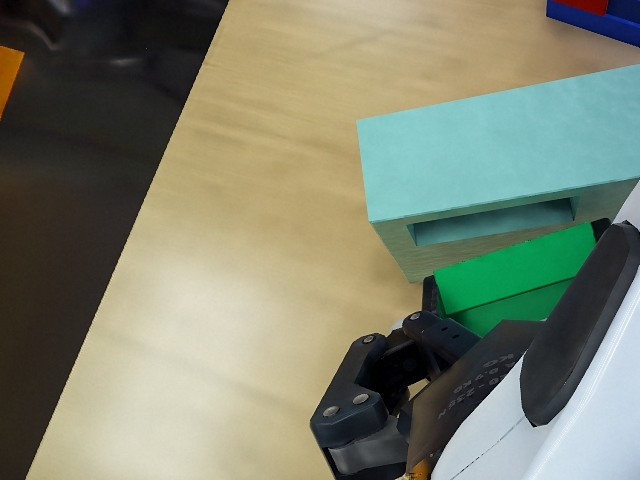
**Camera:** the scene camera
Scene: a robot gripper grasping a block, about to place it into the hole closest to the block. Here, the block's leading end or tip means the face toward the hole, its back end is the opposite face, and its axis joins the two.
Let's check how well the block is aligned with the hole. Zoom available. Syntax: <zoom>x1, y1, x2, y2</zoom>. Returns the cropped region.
<zoom>320, 70, 640, 390</zoom>
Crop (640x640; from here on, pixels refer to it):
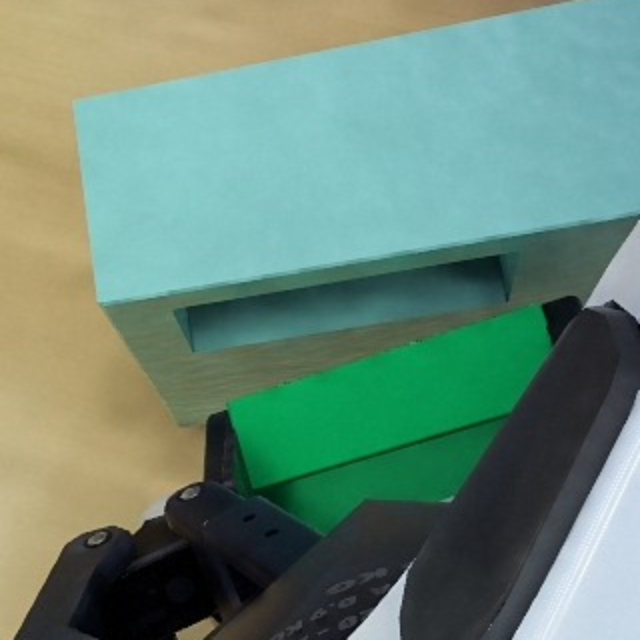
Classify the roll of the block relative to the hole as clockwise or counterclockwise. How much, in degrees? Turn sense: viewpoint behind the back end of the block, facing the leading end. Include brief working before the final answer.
Across its leading end, its midline runs from (243, 419) to (545, 324)
Matched to the hole, that would run from (239, 414) to (545, 331)
So it's rolled about 8° counterclockwise
Answer: Counterclockwise, 8°
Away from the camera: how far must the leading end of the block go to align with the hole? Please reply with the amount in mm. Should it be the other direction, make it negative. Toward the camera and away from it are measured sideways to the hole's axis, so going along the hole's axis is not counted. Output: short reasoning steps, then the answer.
Leading end at (389, 373), hole at (344, 305)
Gap along the axis ≈ 13.4 mm
Pushed straight in, it lands at (378, 311)
Its miss has a component of 11.2 px away from the camera
Scale that way ≈ 1.35 px/mm
Offset = 11.2 / 1.35 = 8.3 mm
Answer: -8.3
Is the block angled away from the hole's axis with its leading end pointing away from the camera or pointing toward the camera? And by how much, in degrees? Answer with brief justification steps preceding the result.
If it were straight, the block would be seen about 76° from end-on
It's seen about 73° from end-on
Its back end leans 76 - 73 = 3° toward the camera, so its leading end points away from the camera
Answer: Away, 3°
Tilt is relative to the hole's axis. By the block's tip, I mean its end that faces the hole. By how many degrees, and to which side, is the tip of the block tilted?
7° to the left
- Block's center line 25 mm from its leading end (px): (426, 489)
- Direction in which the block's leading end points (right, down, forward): [-0.20, -0.91, 0.36]
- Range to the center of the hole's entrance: 32.0 cm
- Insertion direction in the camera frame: [-0.10, -0.95, 0.29]
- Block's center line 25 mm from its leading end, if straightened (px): (411, 493)
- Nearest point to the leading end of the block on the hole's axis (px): (355, 369)
